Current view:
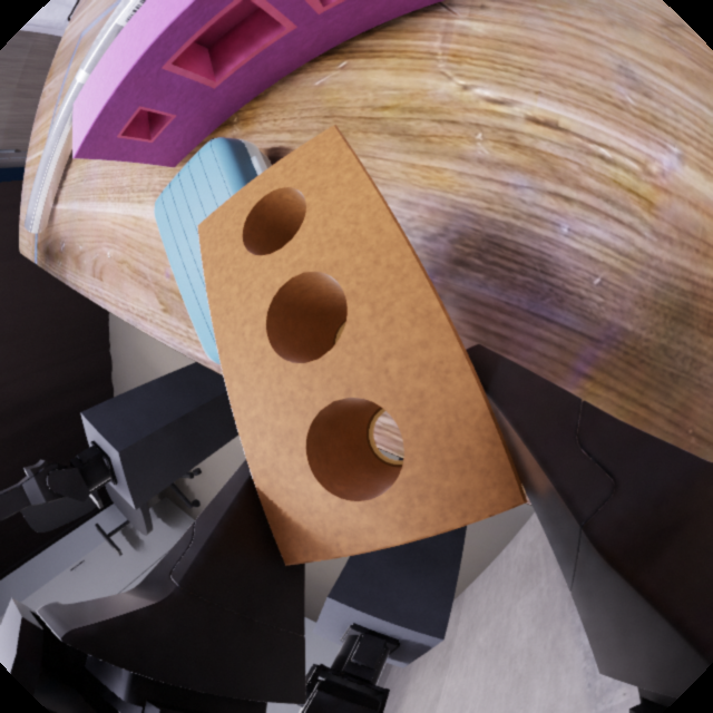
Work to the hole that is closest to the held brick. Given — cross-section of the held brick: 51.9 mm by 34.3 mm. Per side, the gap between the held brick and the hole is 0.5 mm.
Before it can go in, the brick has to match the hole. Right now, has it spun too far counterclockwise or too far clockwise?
clockwise

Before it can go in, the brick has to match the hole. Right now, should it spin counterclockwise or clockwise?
counterclockwise

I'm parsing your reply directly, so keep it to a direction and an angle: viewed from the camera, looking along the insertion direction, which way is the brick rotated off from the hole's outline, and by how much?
clockwise 9°

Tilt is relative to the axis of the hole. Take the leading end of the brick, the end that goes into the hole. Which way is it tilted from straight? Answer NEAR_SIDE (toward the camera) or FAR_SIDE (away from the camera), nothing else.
FAR_SIDE

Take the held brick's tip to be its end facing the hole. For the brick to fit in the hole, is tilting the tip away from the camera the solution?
No

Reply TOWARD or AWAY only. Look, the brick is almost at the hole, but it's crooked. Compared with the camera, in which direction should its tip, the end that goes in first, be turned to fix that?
TOWARD

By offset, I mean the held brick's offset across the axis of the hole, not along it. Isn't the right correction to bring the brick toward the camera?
No
